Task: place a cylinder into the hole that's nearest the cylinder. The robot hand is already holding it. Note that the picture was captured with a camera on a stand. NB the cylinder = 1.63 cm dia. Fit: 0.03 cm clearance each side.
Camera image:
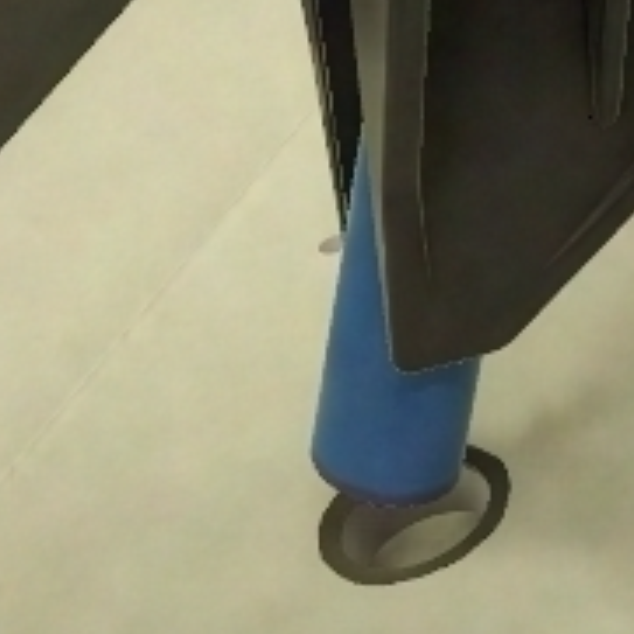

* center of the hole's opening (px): (413,513)
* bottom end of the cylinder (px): (385,462)
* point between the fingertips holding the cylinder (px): (428,299)
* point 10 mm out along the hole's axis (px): (382,445)
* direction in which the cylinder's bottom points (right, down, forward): [-0.15, 0.78, 0.61]
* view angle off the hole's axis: 53 deg
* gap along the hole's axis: 7.6 mm
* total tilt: 27 deg
